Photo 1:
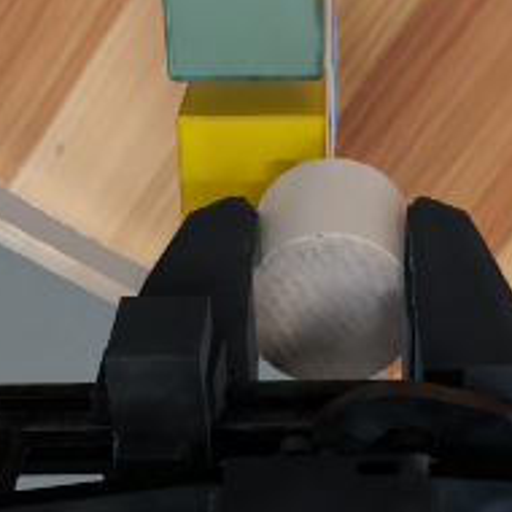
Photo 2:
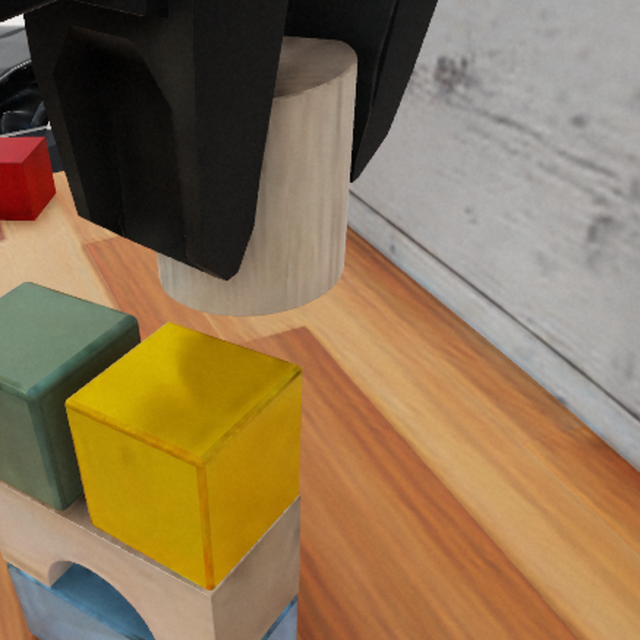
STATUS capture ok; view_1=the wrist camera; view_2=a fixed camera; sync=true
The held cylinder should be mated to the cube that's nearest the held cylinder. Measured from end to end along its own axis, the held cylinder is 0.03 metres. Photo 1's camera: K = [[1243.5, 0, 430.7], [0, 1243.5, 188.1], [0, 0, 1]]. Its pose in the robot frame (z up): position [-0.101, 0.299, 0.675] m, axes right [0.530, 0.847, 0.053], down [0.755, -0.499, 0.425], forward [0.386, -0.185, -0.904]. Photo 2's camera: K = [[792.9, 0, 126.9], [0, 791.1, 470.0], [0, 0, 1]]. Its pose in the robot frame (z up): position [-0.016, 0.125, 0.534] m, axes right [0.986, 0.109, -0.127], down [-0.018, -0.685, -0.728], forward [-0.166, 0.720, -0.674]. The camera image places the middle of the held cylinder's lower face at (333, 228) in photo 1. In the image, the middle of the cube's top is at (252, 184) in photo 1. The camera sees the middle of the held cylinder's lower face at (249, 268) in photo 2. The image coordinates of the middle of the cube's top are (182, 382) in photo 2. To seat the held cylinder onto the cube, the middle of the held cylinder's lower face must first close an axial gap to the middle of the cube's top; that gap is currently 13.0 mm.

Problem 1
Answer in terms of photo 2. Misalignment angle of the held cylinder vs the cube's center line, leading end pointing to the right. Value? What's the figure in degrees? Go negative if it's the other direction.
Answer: 0
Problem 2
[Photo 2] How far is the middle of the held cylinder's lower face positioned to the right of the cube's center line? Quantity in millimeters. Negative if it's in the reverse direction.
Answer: 11.6
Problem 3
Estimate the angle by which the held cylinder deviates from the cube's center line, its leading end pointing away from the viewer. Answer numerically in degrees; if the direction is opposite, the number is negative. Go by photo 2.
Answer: 0
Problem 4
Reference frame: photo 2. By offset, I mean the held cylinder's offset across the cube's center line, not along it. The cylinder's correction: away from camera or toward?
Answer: Toward the camera.
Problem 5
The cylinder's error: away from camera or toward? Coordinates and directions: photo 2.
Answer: Away from the camera.
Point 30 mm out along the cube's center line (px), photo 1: (238, 259)
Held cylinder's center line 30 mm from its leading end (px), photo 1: (331, 312)
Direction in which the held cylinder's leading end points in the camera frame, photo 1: [-0.06, -0.43, 0.90]
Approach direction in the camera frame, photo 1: [-0.05, -0.42, 0.90]
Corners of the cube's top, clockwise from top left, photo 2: (59, 400), (167, 316), (306, 362), (201, 464)
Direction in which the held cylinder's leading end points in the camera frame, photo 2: [0.12, 0.73, 0.67]
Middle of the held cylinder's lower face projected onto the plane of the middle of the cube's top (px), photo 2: (251, 338)
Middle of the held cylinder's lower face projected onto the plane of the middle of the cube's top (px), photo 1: (334, 197)
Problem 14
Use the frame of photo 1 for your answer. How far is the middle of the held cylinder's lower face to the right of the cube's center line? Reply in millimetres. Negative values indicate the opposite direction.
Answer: 15.9
